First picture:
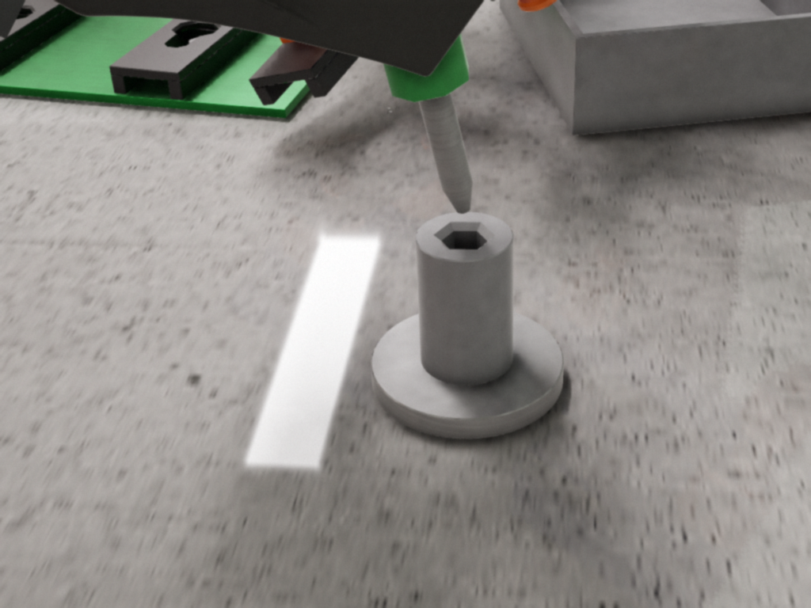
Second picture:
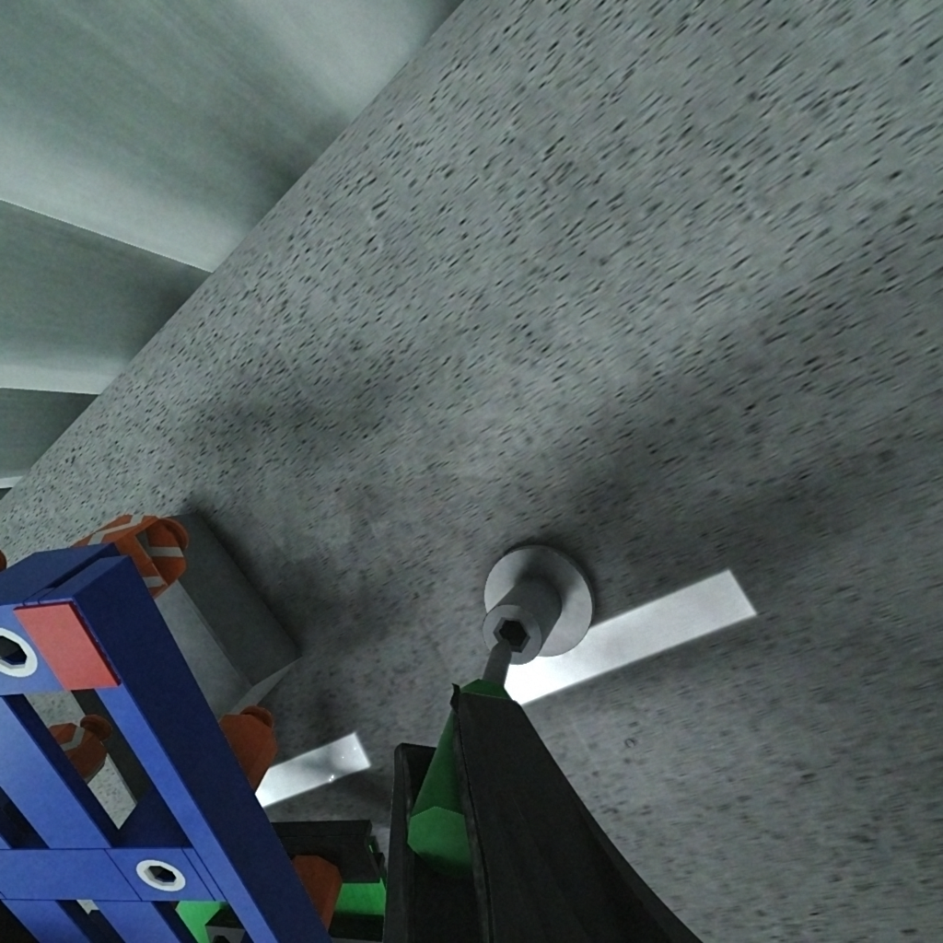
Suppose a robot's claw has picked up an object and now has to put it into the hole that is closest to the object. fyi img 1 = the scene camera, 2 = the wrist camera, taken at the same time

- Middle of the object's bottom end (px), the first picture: [463, 210]
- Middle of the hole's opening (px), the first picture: [464, 235]
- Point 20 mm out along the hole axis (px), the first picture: [462, 154]
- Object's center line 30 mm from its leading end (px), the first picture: [433, 90]
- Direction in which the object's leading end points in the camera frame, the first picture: [0.24, 0.78, 0.57]
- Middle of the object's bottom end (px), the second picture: [504, 642]
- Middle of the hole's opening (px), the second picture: [511, 634]
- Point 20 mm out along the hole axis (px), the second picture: [492, 660]
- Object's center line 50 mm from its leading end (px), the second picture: [471, 756]
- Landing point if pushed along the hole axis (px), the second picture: [509, 635]
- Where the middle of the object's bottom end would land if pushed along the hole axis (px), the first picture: [464, 233]
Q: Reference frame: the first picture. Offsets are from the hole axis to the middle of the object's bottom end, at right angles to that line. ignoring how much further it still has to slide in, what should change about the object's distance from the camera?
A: make it closer
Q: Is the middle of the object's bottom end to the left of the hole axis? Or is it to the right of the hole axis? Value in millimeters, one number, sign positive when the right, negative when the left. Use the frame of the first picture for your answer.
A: 0.1
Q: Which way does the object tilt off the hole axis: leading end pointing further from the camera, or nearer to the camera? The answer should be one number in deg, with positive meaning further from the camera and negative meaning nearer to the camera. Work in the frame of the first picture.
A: 3
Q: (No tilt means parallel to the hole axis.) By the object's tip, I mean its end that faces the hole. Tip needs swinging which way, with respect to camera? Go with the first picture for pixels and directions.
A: Toward the camera.
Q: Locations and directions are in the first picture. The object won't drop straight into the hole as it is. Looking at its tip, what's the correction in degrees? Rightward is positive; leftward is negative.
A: -11°
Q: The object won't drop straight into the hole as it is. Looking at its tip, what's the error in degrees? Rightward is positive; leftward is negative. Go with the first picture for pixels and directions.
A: +11°
